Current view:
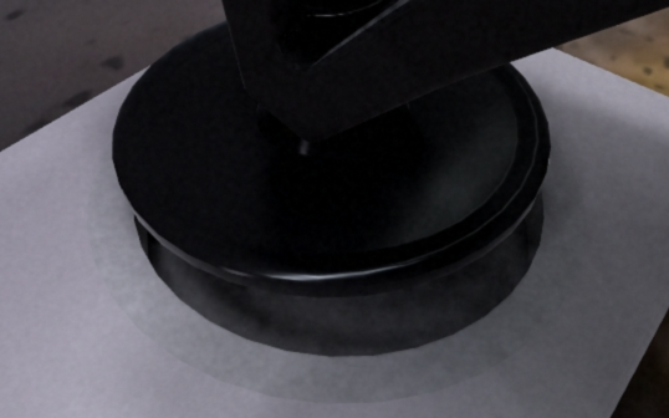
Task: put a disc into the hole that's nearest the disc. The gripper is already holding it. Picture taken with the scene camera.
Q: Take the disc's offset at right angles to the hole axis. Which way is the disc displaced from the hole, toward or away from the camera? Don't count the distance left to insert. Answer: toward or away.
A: away

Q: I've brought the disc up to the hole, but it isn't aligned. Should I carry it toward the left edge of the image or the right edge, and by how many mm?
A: The right edge, 1.8 mm

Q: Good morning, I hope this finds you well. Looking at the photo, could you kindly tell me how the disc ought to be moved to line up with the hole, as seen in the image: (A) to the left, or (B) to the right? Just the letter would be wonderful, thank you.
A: B

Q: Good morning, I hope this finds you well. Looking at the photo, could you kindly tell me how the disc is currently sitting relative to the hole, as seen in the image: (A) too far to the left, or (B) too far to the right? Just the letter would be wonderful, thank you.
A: A

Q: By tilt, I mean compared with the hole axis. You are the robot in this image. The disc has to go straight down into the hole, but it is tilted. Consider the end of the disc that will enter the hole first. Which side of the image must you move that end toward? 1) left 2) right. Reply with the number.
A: 1
